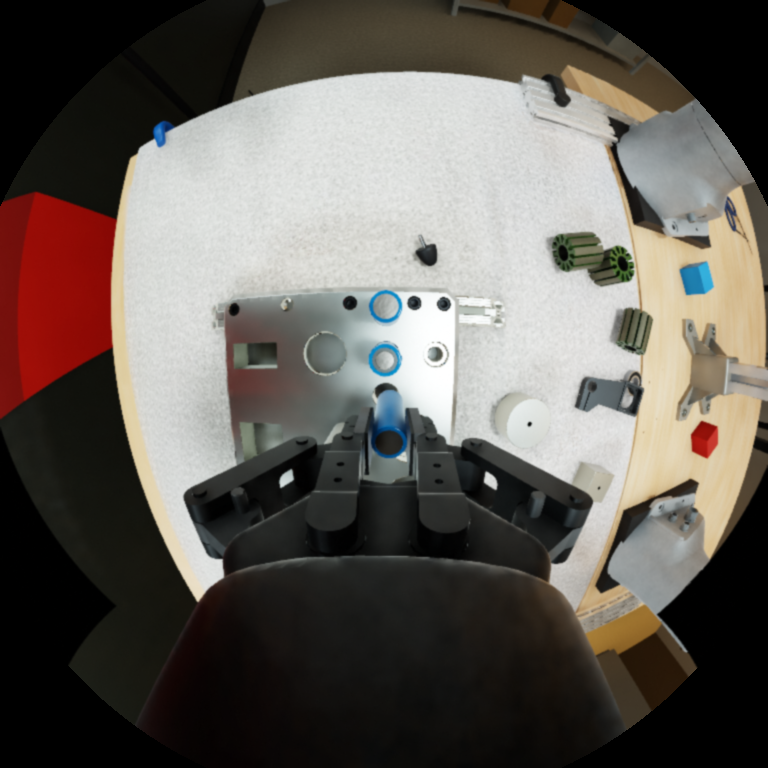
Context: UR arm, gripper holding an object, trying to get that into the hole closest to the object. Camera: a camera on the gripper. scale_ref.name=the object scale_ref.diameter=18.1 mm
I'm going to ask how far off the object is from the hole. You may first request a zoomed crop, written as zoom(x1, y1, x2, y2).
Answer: zoom(340, 360, 440, 460)
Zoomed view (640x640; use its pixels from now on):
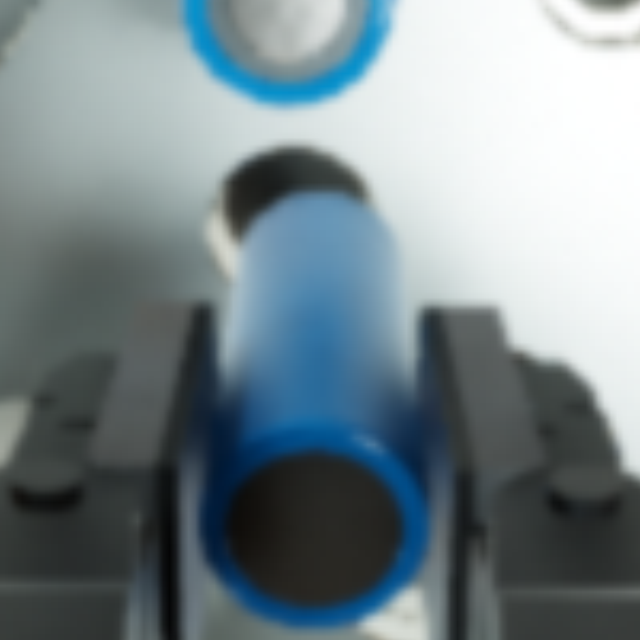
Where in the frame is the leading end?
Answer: [320, 268]
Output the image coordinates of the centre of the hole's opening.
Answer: [294, 230]
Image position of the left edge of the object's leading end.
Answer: [237, 268]
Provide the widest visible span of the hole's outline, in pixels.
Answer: 165 px
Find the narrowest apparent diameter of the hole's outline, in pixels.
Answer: 158 px
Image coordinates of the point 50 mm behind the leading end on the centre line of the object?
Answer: [315, 459]
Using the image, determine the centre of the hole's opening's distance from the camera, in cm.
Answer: 21.0 cm
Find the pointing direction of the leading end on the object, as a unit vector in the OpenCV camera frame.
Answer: [0.03, -0.26, 0.96]
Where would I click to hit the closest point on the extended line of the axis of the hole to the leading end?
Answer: [293, 243]
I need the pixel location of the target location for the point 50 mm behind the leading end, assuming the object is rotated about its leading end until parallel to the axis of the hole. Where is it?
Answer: [324, 401]
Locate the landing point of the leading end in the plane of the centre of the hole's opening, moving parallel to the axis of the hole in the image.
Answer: [320, 255]
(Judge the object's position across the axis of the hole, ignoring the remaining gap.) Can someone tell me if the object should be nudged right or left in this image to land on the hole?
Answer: It should be nudged left.
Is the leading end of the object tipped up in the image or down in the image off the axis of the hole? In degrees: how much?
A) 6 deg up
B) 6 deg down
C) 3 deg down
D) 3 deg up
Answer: A
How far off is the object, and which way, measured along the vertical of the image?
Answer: 3 mm toward the bottom
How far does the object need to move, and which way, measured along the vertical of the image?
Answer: 3 mm toward the top
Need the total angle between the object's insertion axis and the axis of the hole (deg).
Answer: 6 deg
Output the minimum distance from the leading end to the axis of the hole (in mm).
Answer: 4 mm
